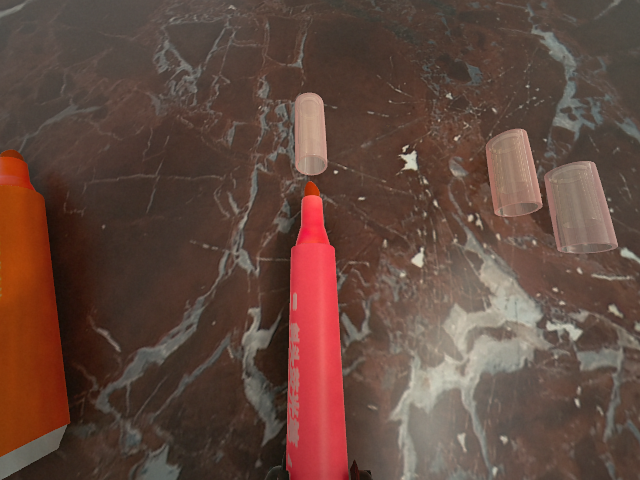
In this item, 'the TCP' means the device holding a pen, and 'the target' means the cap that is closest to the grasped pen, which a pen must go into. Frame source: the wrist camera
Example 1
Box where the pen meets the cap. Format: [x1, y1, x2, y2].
[210, 80, 380, 250]
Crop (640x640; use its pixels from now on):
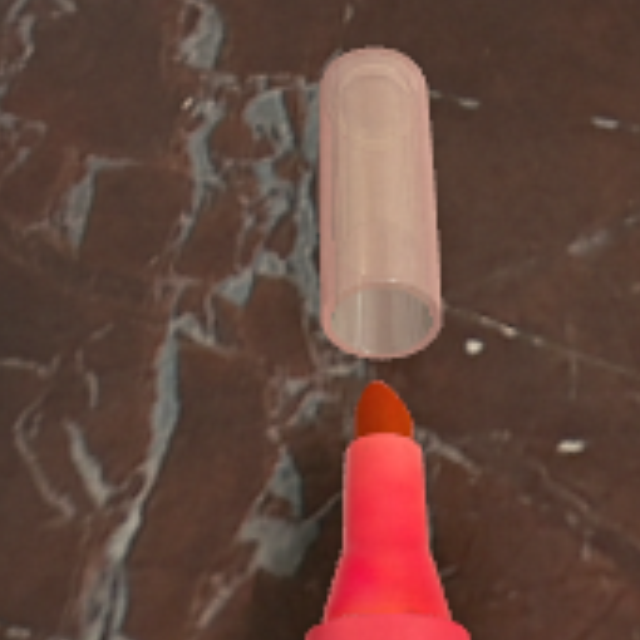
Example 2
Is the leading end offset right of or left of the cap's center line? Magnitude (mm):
0 mm
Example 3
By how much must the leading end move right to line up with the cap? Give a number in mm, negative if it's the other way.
0
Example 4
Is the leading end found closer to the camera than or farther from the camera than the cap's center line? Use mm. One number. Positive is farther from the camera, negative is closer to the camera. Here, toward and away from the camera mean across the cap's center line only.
-8
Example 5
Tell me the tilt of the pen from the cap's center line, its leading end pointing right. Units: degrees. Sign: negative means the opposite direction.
1
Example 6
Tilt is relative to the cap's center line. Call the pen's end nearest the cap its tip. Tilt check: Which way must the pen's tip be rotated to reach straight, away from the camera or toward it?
The tip must be rotated 3° toward the camera.
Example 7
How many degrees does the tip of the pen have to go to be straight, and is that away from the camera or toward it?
3°, toward the camera
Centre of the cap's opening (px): [381, 323]
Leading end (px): [382, 394]
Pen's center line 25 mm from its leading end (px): [387, 625]
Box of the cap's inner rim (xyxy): [334, 290, 428, 352]
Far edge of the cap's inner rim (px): [382, 352]
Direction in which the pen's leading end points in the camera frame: [-0.03, -0.94, 0.35]
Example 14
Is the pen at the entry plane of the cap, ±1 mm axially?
No
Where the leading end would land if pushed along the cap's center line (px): [378, 274]
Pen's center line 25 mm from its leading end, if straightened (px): [390, 629]
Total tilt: 3 deg
